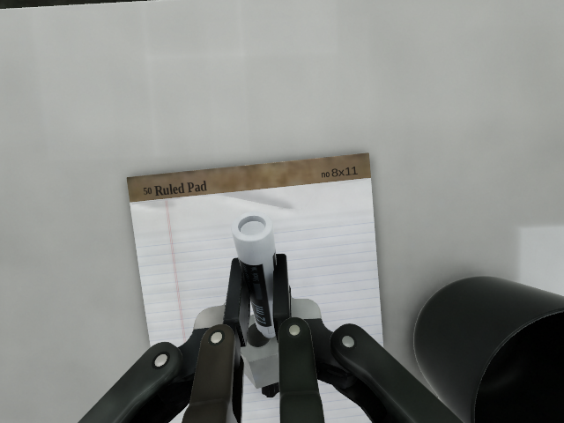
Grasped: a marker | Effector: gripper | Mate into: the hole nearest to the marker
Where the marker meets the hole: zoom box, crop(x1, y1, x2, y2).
crop(210, 270, 320, 380)
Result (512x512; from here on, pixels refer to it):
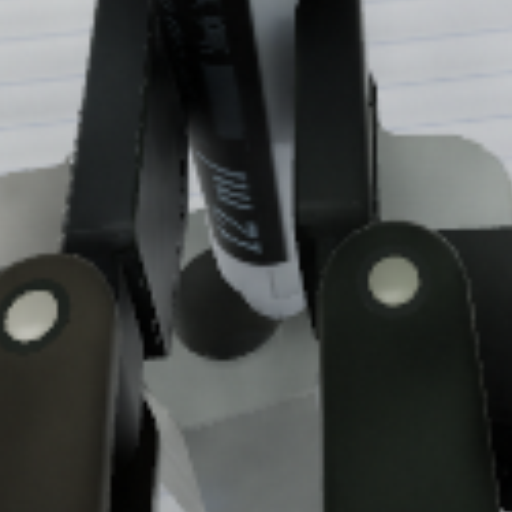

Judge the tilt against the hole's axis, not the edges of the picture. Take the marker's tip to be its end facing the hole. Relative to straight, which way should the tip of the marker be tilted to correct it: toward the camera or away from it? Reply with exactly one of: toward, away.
toward
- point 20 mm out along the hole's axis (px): (211, 223)
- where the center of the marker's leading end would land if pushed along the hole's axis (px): (281, 288)
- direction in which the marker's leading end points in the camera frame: [0.04, 0.74, 0.67]
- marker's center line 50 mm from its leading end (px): (250, 104)
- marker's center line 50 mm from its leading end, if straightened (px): (243, 58)
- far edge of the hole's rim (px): (218, 245)
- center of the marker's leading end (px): (279, 276)
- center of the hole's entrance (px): (227, 299)
